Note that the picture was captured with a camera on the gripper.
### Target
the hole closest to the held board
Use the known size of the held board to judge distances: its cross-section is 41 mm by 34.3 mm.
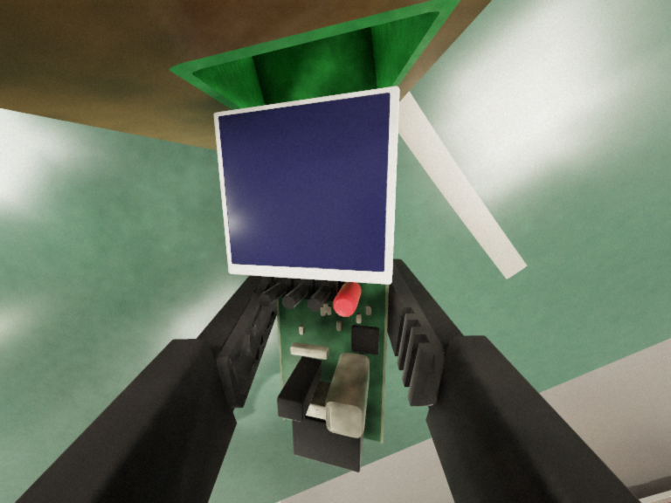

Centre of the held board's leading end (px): [327, 140]
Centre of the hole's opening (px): [320, 95]
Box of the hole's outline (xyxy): [188, 8, 442, 129]
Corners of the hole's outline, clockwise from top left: [188, 71], [442, 8], [378, 106], [271, 129]
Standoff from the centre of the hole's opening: 10.0 mm
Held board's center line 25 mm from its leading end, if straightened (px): [343, 230]
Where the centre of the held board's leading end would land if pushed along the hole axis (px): [318, 96]
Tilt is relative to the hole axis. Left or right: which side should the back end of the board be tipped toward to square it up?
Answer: Right
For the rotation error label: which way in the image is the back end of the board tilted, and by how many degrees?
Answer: Left, 10°
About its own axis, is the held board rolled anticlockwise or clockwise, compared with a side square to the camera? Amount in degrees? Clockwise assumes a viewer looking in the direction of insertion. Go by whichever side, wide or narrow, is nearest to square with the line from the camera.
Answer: 15° anticlockwise
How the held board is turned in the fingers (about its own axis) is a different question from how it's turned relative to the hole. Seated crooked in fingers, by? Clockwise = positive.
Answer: -14°
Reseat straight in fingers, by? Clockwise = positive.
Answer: +14°
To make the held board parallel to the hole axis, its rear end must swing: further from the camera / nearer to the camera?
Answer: Further
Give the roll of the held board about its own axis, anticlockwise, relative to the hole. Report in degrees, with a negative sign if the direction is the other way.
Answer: 13
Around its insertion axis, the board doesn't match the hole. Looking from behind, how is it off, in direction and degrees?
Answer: Counter-clockwise by 13°
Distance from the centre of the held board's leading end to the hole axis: 0.4 mm
